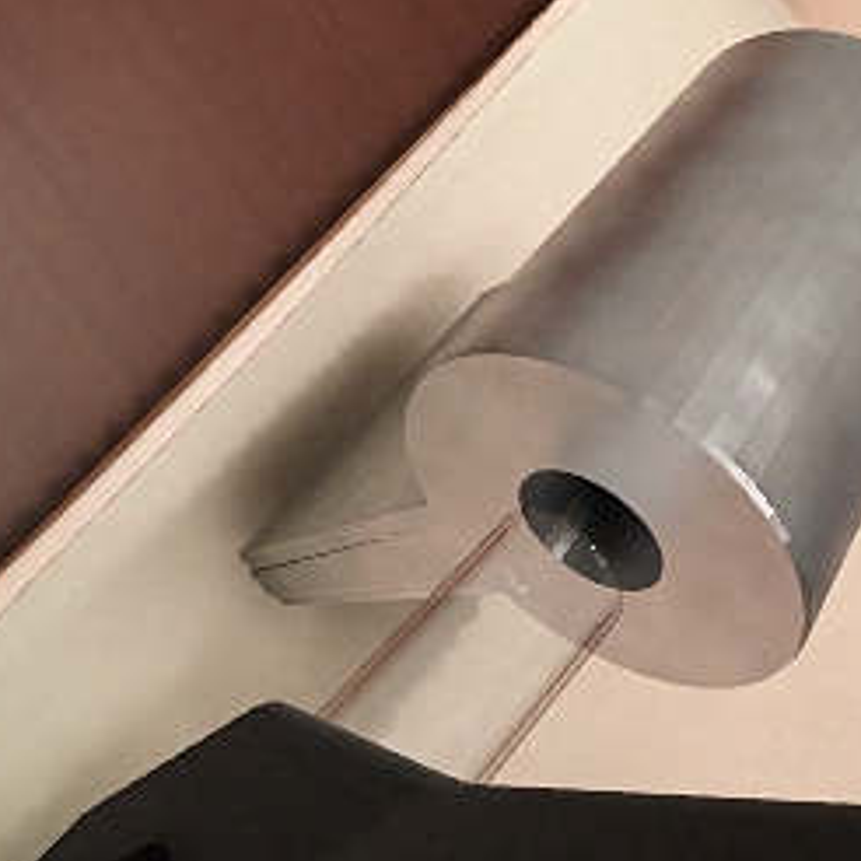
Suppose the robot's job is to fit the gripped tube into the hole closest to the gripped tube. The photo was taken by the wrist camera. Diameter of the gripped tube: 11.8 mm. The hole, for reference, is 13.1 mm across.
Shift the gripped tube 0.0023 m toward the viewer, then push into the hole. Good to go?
No. Tilt the gripped tube's back end 6° to the right and 5° away from the viewer, pivoting on its leading end. Then make that move, and slide it straight in.
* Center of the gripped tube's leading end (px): x=560, y=568
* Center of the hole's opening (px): x=589, y=531
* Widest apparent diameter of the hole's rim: 168 px
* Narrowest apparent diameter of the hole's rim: 86 px
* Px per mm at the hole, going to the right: 12.8
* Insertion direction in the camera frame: [0.50, -0.56, 0.65]
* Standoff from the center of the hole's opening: 0.0028 m
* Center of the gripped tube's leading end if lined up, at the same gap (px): x=571, y=558
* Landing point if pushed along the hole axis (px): x=578, y=542
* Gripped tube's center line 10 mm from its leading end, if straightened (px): x=491, y=670
